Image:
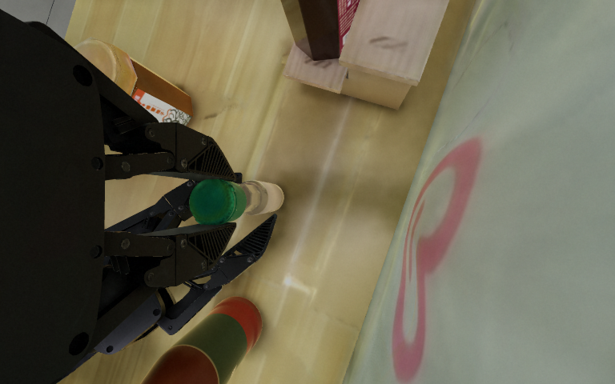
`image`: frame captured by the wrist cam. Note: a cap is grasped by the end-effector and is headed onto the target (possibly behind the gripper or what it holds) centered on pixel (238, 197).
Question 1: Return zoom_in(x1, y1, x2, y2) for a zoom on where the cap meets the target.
zoom_in(180, 150, 280, 250)
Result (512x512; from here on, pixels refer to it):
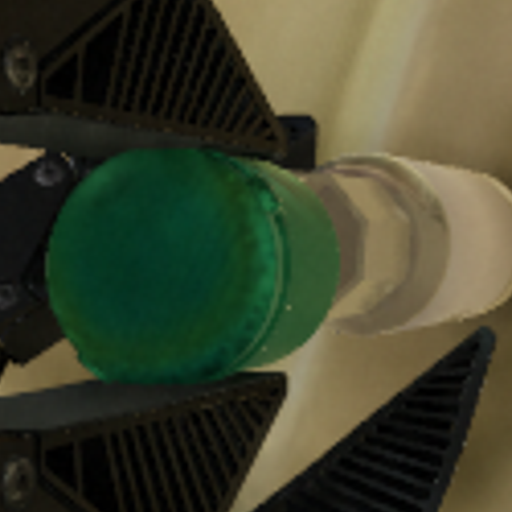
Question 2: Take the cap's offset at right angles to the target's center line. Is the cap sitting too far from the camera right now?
No
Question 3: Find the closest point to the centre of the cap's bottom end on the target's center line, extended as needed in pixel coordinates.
[226, 244]
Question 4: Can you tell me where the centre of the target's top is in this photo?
[296, 244]
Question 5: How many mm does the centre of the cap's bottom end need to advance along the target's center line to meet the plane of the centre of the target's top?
25.5 mm
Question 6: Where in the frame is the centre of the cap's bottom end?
[241, 264]
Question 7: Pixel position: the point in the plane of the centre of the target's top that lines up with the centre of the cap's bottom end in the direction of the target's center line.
[308, 261]
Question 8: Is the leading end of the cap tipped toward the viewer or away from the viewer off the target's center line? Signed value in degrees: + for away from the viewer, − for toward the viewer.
+1
